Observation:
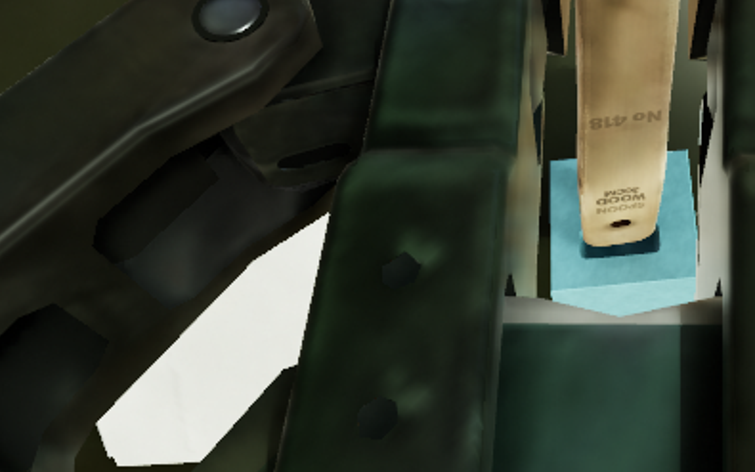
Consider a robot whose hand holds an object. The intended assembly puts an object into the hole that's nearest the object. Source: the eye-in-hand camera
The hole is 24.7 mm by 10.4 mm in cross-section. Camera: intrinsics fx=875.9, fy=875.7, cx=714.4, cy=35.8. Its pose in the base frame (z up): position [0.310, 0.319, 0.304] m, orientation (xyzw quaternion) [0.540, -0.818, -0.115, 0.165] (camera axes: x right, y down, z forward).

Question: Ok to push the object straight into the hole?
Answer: No. Tilt the object's rear end 2° left and 8° away from the camera, pivoting on its leading end. Roll it 4° clockwise, as seen from its rear end. Then push it straight in.
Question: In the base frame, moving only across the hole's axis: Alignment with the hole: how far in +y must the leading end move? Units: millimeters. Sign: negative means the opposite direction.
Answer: 0
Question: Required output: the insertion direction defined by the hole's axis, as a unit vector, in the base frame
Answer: [-0.81, 0.29, -0.51]
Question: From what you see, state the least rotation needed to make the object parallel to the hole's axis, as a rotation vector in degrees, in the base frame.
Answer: [1, 8, 2]
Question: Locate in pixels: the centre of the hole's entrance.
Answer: (619, 240)
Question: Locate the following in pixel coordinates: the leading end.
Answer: (617, 233)
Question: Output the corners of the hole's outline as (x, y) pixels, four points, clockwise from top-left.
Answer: (579, 228), (658, 221), (661, 252), (579, 260)
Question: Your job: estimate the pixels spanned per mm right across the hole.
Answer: 3.3
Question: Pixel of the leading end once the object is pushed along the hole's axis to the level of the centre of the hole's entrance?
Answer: (618, 239)
